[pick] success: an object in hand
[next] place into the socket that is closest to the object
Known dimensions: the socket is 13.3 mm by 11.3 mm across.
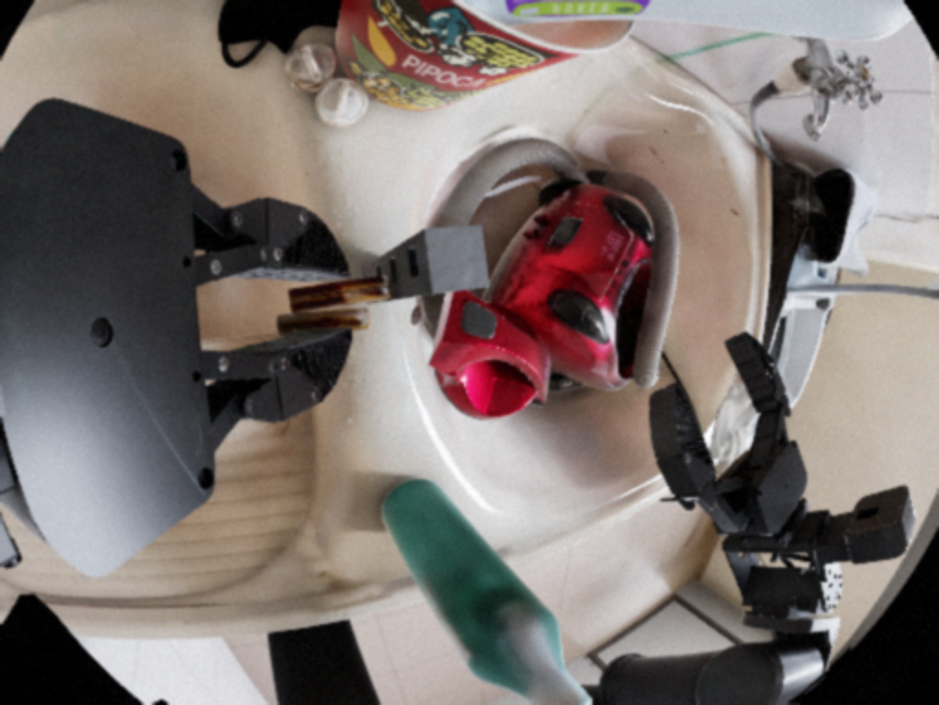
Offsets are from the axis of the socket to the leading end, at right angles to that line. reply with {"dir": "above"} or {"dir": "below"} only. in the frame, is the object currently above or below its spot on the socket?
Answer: {"dir": "below"}

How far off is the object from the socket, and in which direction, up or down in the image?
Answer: 8.7 mm down
